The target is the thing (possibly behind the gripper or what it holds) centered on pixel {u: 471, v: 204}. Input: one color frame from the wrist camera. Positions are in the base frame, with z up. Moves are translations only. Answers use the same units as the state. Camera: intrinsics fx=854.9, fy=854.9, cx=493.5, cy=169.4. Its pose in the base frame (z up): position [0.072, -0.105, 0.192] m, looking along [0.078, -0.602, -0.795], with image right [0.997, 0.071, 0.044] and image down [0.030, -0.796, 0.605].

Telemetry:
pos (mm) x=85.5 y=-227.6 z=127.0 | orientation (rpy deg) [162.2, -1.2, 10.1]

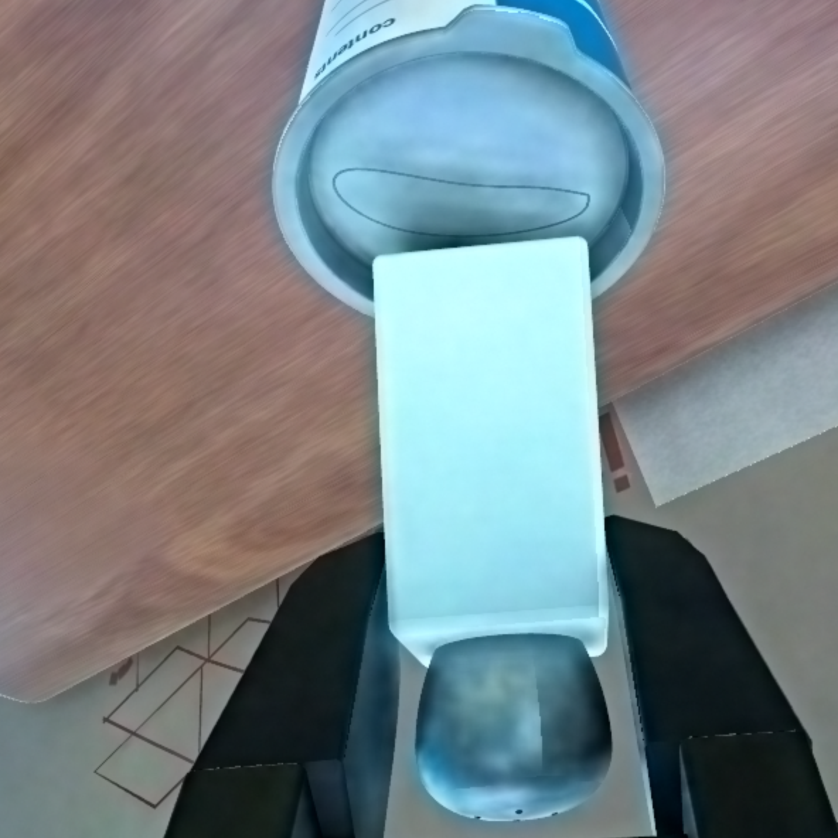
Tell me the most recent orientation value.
[162.2, -1.2, 10.1]
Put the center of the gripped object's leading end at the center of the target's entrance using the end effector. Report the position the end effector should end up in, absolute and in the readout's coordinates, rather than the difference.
x=81.4 y=-210.5 z=121.8
